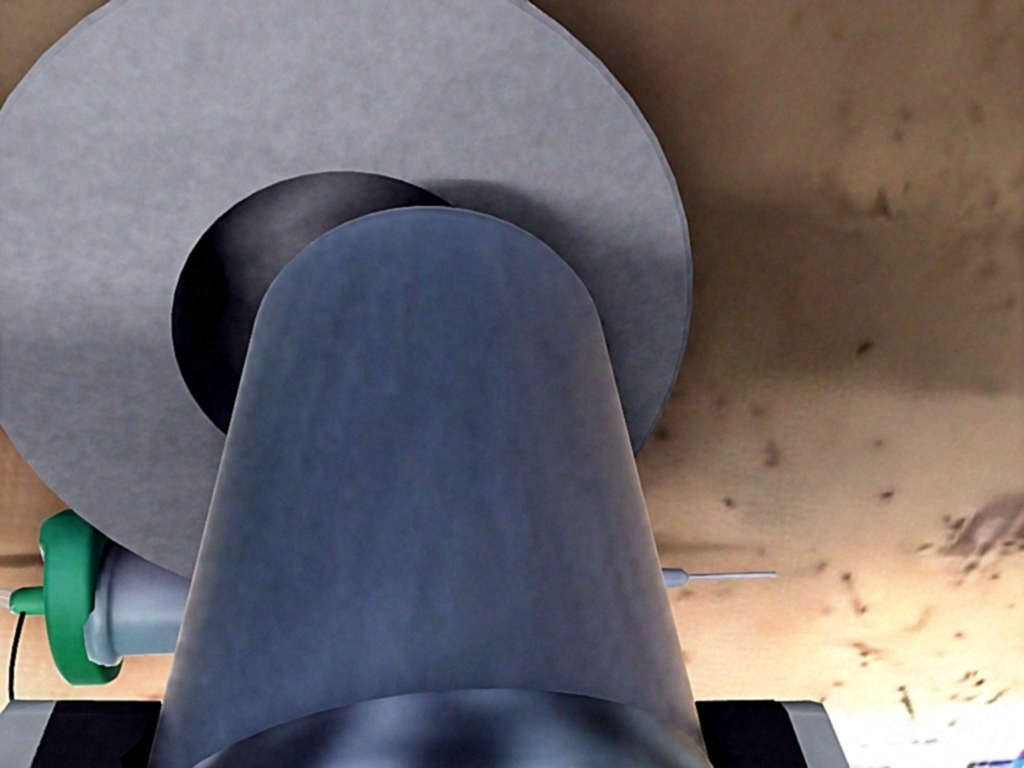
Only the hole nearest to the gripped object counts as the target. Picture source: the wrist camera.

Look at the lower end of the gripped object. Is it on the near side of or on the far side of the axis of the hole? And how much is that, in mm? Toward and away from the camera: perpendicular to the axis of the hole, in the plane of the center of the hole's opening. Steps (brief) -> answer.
Leading end at (430, 349), hole at (350, 338)
Gap along the axis ≈ 5.6 mm
Pushed straight in, it lands at (428, 334)
Its miss has a component of 1.9 px to the far side
Scale that way ≈ 5.0 px/mm
Offset = 1.9 / 5.0 = 0.4 mm
Answer: 0.4 mm to the far side
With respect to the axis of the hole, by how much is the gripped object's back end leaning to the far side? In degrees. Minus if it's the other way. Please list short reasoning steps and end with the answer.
If it were straight, the gripped object would be seen about 28° from end-on
It's seen about 38° from end-on
Its back end leans 38 - 28 = 10° to the far side, so its leading end points to the near side
Answer: 10
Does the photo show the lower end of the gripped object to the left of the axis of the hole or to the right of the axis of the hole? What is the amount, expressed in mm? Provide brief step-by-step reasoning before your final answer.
Leading end at (430, 349), hole at (350, 338)
Gap along the axis ≈ 5.6 mm
Pushed straight in, it lands at (428, 334)
Its miss has a component of 77.8 px right
Scale that way ≈ 5.62 px/mm
Offset = 77.8 / 5.62 = 13.8 mm
Answer: 13.8 mm right
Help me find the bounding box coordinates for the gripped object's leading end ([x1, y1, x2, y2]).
[260, 201, 595, 465]
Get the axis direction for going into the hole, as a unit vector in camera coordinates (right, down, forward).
[-0.15, -0.49, 0.86]
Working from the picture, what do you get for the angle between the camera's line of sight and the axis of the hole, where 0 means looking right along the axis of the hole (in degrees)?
26
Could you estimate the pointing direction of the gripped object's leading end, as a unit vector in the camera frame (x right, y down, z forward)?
[-0.07, -0.65, 0.76]
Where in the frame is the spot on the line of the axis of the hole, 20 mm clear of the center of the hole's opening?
(350, 394)
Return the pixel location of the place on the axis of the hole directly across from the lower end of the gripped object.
(350, 353)
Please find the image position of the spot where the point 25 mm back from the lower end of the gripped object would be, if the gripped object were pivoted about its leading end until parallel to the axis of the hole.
(443, 424)
